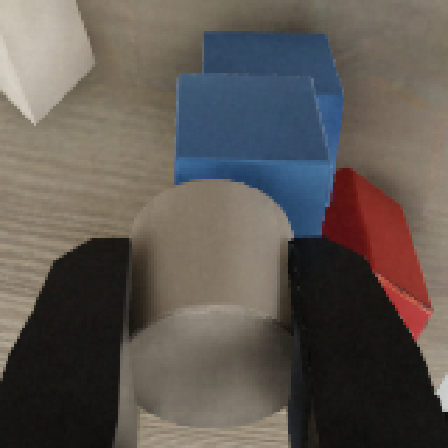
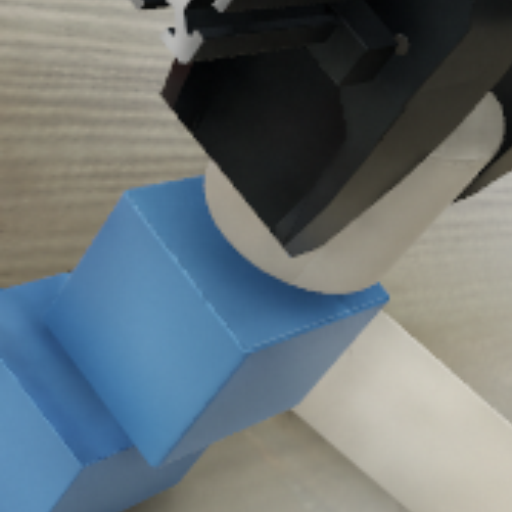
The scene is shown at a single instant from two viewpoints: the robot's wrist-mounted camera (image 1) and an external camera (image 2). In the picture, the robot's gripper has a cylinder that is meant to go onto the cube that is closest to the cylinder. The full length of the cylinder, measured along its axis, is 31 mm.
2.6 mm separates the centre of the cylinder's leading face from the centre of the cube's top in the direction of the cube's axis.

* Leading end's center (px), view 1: [211, 242]
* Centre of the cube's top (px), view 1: [248, 225]
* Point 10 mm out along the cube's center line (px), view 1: [251, 263]
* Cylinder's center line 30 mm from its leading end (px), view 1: [213, 371]
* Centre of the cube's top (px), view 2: [267, 246]
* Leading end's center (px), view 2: [304, 215]
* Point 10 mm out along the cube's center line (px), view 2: [300, 202]
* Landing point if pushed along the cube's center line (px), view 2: [295, 225]
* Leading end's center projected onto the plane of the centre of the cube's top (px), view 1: [211, 233]
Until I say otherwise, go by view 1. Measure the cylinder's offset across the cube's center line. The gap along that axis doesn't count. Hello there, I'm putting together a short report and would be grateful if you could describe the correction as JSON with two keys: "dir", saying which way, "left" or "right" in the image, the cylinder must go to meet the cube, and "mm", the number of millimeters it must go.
{"dir": "right", "mm": 6.8}
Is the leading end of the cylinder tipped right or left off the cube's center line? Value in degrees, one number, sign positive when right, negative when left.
0
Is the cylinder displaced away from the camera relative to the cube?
Yes
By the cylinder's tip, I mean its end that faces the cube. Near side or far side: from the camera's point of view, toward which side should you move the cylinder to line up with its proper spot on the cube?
Near side
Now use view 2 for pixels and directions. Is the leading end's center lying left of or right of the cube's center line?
Right
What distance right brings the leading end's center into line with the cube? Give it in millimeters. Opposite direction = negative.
-1.4
